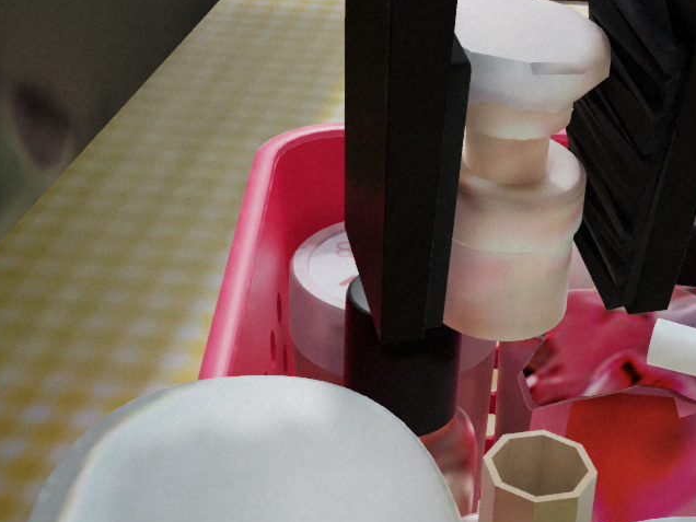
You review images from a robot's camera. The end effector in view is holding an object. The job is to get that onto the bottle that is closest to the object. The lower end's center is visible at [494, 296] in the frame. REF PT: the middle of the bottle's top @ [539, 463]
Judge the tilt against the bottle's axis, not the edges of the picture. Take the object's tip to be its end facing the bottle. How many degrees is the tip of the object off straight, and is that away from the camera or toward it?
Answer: 5°, away from the camera
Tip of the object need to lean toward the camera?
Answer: Yes
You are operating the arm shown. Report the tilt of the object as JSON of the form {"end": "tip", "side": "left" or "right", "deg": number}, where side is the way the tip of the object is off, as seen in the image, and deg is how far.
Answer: {"end": "tip", "side": "left", "deg": 3}
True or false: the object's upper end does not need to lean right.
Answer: true
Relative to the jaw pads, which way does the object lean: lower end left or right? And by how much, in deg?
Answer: 1 degree left
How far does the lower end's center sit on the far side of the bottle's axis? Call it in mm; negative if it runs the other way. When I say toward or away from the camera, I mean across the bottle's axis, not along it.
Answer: 0.8
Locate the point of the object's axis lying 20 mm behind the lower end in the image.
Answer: [508, 193]
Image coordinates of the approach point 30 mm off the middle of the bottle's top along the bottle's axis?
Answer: [554, 320]
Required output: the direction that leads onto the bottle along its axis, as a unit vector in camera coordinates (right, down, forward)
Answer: [-0.03, 0.88, 0.47]
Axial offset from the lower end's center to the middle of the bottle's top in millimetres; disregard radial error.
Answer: 33.1 mm
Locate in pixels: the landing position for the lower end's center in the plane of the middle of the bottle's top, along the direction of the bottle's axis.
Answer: [483, 454]
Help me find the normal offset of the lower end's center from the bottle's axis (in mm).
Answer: 10.1
